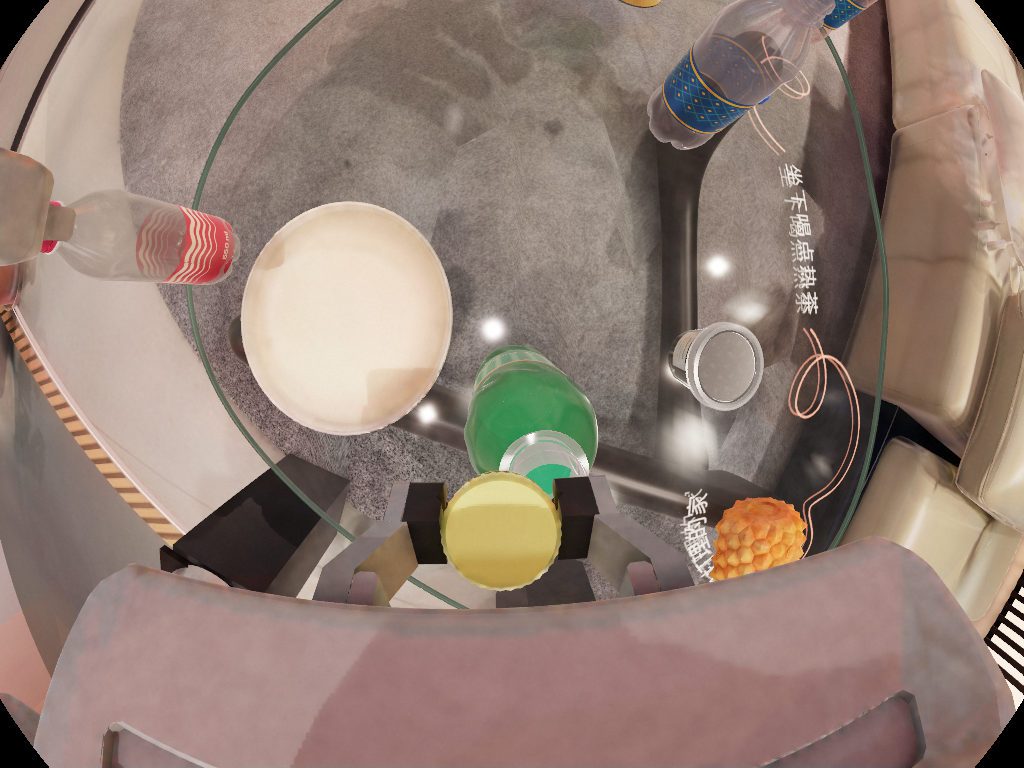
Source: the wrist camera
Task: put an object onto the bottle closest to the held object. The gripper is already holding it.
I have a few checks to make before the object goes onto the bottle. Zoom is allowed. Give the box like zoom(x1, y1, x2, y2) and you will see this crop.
zoom(390, 360, 670, 640)
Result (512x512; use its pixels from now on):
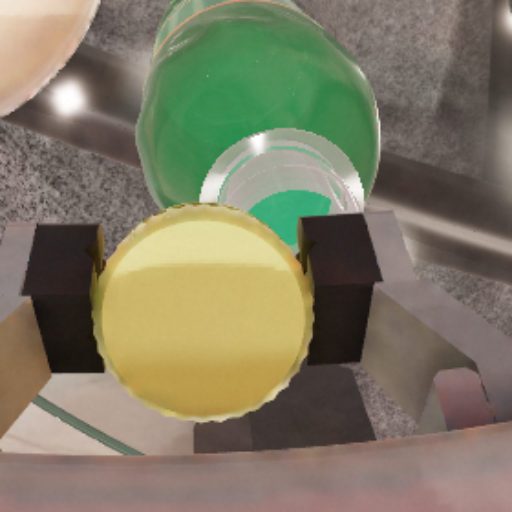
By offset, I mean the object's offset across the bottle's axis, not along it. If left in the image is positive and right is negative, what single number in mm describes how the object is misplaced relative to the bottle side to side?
+16 mm
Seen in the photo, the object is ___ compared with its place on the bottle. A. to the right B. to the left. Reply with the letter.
B
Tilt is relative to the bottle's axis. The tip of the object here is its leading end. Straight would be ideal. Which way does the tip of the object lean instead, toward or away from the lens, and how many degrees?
Away from the lens, 20°
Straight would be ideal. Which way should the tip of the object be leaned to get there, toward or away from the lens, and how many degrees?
Toward the lens, 20°
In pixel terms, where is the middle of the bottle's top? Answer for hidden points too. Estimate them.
[293, 246]
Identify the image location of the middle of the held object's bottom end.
[202, 298]
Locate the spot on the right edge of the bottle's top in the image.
[365, 232]
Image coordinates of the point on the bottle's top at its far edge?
[303, 308]
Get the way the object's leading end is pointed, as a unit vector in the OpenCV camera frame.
[-0.03, 0.18, 0.98]
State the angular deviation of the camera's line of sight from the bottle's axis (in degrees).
26
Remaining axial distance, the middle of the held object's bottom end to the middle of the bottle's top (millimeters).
15 mm
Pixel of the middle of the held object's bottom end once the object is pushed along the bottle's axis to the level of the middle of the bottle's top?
[201, 259]
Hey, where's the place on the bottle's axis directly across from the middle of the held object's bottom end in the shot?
[306, 285]
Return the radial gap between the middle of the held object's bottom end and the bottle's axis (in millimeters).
16
